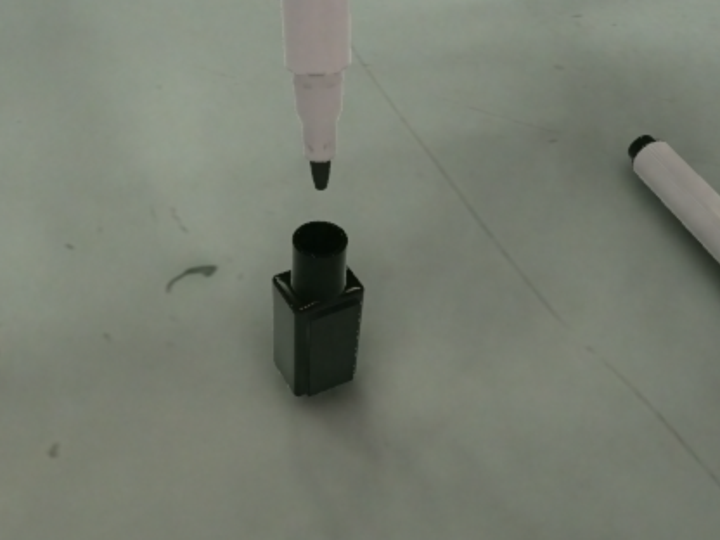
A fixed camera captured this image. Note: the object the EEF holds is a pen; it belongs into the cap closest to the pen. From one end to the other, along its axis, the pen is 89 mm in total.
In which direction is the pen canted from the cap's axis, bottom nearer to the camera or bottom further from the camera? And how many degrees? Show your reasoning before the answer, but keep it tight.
If it were straight, the pen would be seen about 52° from end-on
It's seen about 66° from end-on
Its upper end leans 66 - 52 = 14° further from the camera, so its bottom points nearer to the camera
Answer: Nearer, 14 deg
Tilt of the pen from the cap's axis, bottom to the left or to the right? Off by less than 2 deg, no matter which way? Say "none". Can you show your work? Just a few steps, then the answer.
Bottom at (321, 188)
20 mm back along its center line: (317, 51)
If it were straight, that would be at (326, 65)
The difference has a component of 10.2 px to the left
At about 7.43 px/mm, that's 10.2 / 7.43 = 1.4 mm
Its upper end leans asin(1.4 / 20) = 4° that way, so its bottom points to the right
Answer: Right
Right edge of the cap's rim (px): (342, 239)
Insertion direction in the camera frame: [-0.02, 0.61, 0.79]
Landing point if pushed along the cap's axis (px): (318, 238)
